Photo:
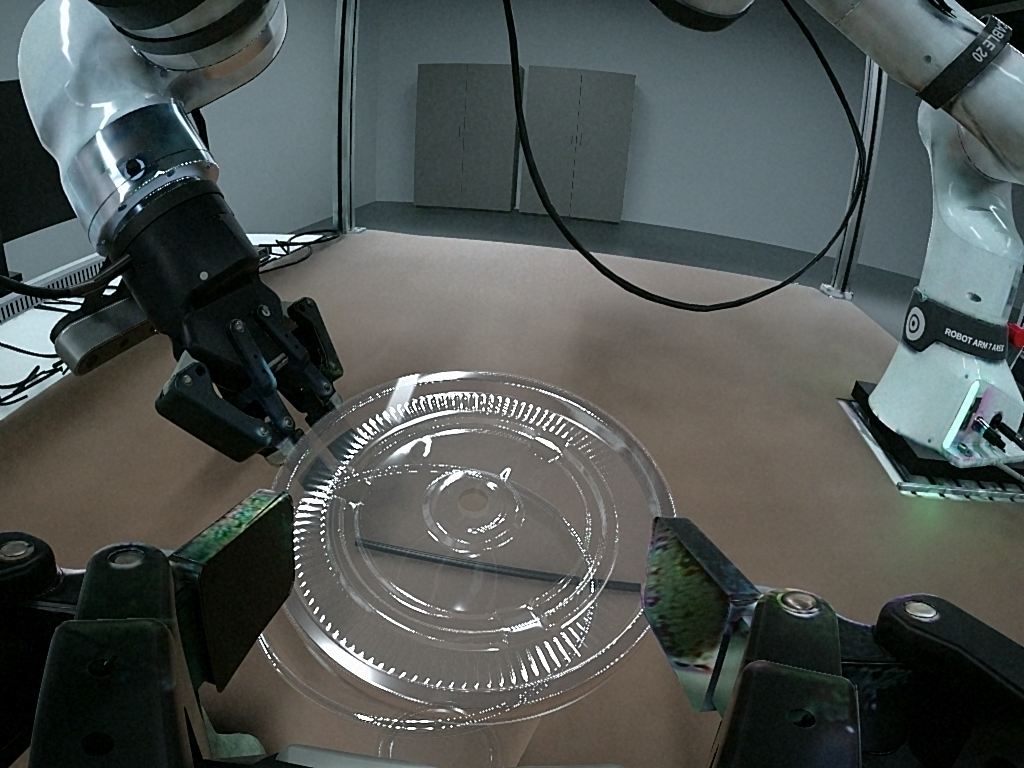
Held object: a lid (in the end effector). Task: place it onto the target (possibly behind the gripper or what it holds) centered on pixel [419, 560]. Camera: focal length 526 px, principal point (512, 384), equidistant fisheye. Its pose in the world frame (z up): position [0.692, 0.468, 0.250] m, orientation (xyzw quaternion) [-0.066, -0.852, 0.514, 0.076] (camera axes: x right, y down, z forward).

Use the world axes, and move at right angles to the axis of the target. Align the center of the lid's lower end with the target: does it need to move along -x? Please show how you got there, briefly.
Move right ≈ -14.0 mm, along [-1.00, 0.08, 0.00]
Move to the far side ≈ 2.8 mm, along [-0.08, -1.00, 0.00]
x: -14.0 × -1.0 + 2.8 × -0.08 = 13.8 mm
Answer: no

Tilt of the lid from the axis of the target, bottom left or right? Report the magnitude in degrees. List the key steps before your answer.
Bottom at (472, 527)
10 mm back along its center line: (473, 503)
If it were straight, that would be at (473, 497)
The difference has a component of 0.2 px left
At about 4.18 px/mm, that's 0.2 / 4.18 = 0.0 mm
Its tail end leans asin(0.0 / 10) = 0° that way
Answer: 0°

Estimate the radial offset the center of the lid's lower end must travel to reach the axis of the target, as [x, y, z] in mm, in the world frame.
[13.8, -3.9, 0.0]

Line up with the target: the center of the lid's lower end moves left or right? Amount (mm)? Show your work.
Bottom at (472, 527), target at (419, 560)
Gap along the axis ≈ 15.0 mm
Pushed straight on, it lands at (471, 567)
Its miss has a component of 51.8 px right
Scale that way ≈ 3.69 px/mm
Offset = 51.8 / 3.69 = 14.0 mm
Answer: 14.0 mm left

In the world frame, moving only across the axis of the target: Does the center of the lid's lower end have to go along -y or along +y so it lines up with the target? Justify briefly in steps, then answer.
Move right ≈ -14.0 mm, along [-1.00, 0.08, 0.00]
Move to the far side ≈ 2.8 mm, along [-0.08, -1.00, 0.00]
y: -14.0 × 0.08 + 2.8 × -1.0 = -3.9 mm
Answer: -y

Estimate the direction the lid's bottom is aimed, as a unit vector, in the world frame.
[-0.02, -0.20, -0.98]

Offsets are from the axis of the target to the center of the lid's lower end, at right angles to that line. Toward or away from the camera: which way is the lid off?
Toward the camera

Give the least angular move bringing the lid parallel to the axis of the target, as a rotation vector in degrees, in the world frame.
[12, -1, 0]

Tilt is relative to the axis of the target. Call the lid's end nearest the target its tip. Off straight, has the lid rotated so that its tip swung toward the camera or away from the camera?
Away from the camera

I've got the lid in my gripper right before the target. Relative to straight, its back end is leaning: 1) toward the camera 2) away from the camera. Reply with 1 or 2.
1
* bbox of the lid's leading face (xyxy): [273, 397, 667, 724]
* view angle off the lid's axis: 35°
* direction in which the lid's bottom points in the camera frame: [-0.08, 0.77, 0.63]
